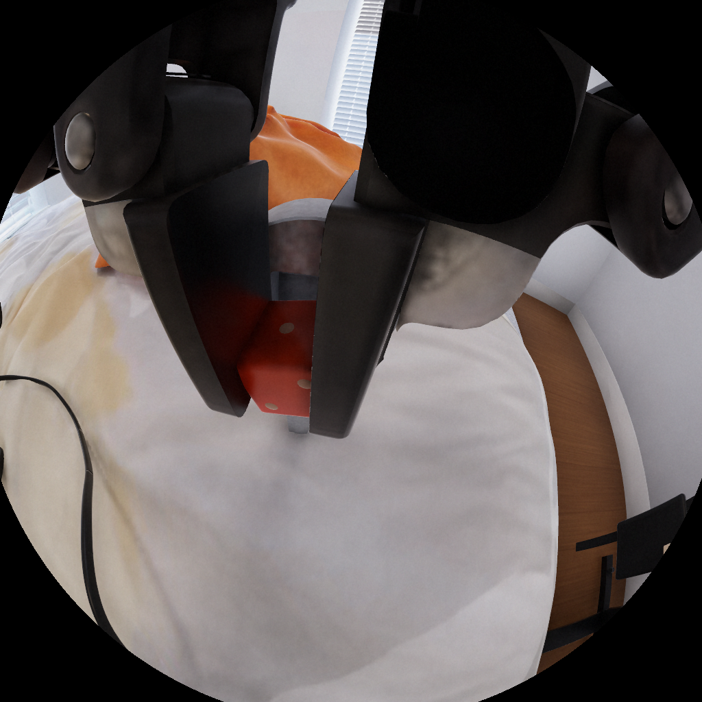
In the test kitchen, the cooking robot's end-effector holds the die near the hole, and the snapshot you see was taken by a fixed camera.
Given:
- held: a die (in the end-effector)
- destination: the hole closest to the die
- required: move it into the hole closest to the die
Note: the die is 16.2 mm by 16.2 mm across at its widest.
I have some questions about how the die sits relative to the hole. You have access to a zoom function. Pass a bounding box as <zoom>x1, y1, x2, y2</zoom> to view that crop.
<zoom>210, 220, 420, 430</zoom>
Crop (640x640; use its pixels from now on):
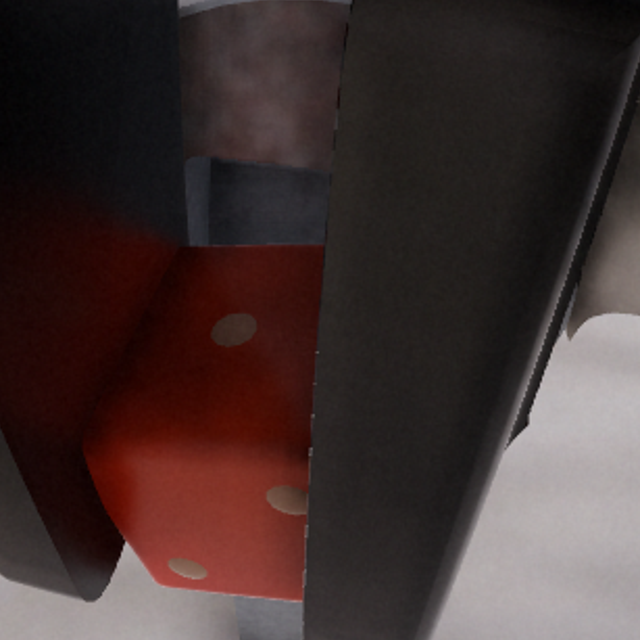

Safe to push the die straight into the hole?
No. Tilt the die's tail end 5.8 degrees to the right, pivoting on its leading end. Twist it 15.0 degrees clockwise, as seen from its tail end. Then guide it straight in.

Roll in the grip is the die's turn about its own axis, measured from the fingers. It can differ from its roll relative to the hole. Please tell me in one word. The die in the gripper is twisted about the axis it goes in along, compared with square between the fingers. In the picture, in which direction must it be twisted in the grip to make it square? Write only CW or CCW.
CW
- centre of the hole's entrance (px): [301, 270]
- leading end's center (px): [294, 331]
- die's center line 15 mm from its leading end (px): [238, 521]
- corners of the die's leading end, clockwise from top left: [153, 239], [401, 236], [420, 413], [214, 405]
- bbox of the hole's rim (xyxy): [182, 152, 447, 368]
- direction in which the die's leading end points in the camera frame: [0.10, -0.75, 0.65]
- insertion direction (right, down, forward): [0.00, -0.76, 0.65]
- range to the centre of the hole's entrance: 5.8 cm

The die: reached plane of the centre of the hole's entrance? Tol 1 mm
no
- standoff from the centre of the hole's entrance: 6.4 mm
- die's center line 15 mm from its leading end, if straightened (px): [265, 523]
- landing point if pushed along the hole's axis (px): [304, 270]
